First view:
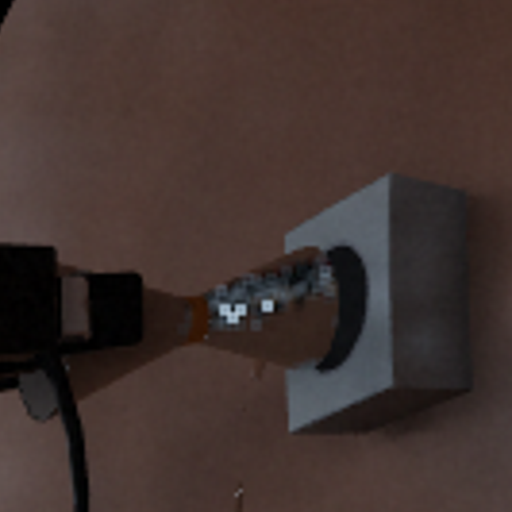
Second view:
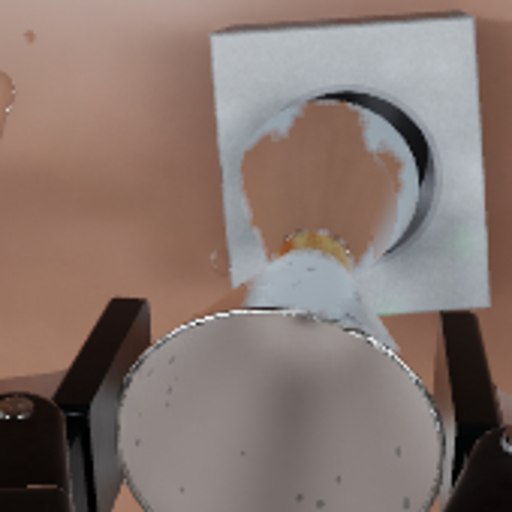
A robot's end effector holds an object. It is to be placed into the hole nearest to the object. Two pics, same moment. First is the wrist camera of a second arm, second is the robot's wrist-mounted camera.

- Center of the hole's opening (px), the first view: (331, 308)
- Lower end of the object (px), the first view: (305, 308)
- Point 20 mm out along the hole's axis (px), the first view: (291, 304)
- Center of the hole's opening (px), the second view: (347, 178)
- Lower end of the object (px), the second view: (328, 186)
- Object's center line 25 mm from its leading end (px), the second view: (321, 223)
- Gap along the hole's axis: 10 mm
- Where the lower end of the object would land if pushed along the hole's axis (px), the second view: (330, 178)
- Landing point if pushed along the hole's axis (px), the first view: (325, 310)
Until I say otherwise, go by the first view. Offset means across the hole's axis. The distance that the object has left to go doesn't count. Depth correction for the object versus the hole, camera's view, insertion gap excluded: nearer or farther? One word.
nearer
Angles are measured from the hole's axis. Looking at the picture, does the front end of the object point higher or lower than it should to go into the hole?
higher
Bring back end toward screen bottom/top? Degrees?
Toward screen top, 7°
